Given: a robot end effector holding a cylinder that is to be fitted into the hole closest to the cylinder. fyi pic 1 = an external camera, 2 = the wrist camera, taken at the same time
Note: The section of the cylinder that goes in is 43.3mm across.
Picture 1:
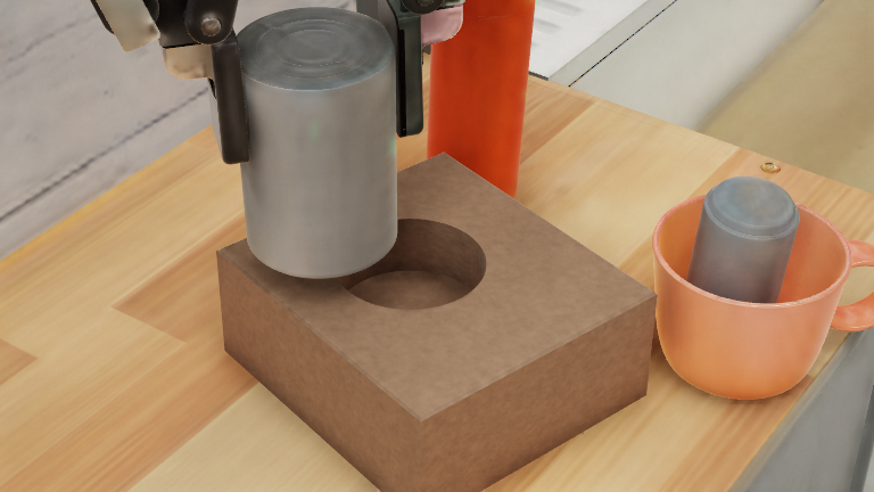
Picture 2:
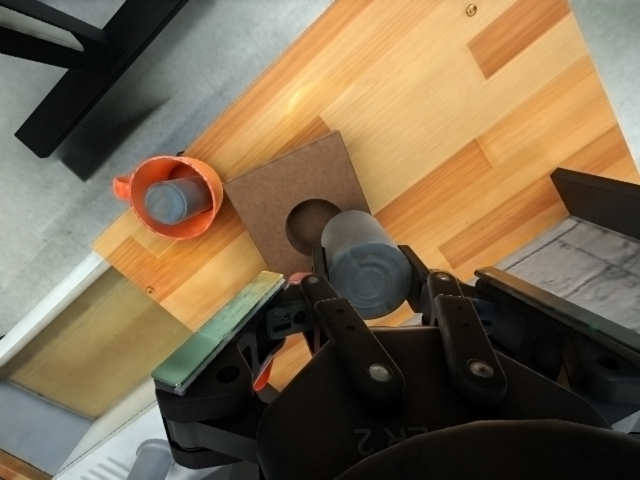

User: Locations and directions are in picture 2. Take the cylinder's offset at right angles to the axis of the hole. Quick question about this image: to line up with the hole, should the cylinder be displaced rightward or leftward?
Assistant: It should be displaced leftward.
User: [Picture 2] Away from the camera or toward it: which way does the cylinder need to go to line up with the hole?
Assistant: toward
